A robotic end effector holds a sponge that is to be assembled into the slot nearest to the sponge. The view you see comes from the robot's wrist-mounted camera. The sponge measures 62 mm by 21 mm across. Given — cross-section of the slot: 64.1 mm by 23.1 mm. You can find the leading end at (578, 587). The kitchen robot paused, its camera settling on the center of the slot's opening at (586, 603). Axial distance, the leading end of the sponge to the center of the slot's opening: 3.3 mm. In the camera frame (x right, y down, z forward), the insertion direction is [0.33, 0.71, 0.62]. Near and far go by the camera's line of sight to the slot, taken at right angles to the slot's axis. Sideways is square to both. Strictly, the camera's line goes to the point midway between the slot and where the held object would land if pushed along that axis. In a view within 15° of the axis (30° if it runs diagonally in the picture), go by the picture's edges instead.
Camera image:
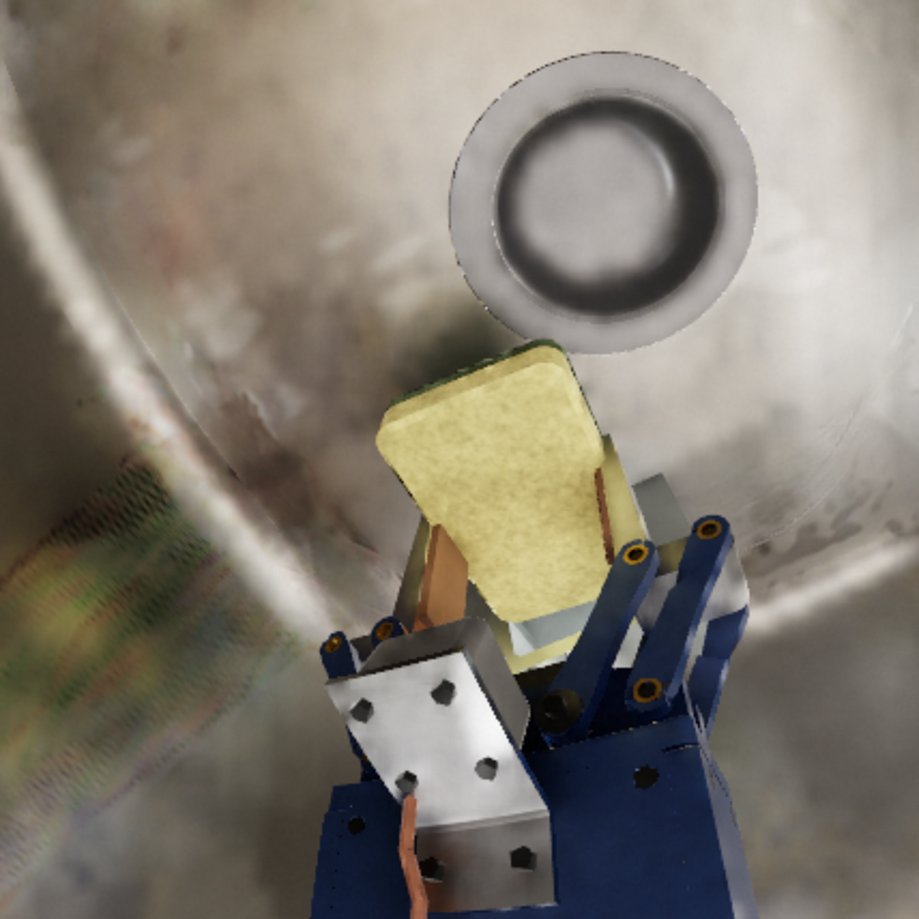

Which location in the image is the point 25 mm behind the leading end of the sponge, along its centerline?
(552, 544)
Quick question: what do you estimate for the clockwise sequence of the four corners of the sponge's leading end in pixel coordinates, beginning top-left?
(511, 589), (644, 547), (652, 584), (510, 627)
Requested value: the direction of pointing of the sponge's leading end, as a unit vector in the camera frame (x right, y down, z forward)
[0.34, 0.74, 0.57]
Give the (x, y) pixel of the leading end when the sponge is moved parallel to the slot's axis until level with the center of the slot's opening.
(581, 592)
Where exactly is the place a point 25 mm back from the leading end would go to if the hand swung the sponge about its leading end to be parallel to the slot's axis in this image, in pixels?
(553, 547)
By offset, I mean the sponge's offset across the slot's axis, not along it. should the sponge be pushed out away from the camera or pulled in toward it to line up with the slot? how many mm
pulled in toward the camera, 6.2 mm
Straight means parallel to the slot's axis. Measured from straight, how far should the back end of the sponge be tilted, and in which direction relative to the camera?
4°, toward the camera
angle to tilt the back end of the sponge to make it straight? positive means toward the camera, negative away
+4°
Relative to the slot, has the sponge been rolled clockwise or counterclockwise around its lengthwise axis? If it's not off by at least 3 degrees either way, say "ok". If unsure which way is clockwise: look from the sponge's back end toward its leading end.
Clockwise
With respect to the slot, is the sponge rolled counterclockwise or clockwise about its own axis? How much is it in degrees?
Clockwise, 8 degrees
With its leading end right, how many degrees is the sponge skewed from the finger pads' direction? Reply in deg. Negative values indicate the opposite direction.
0
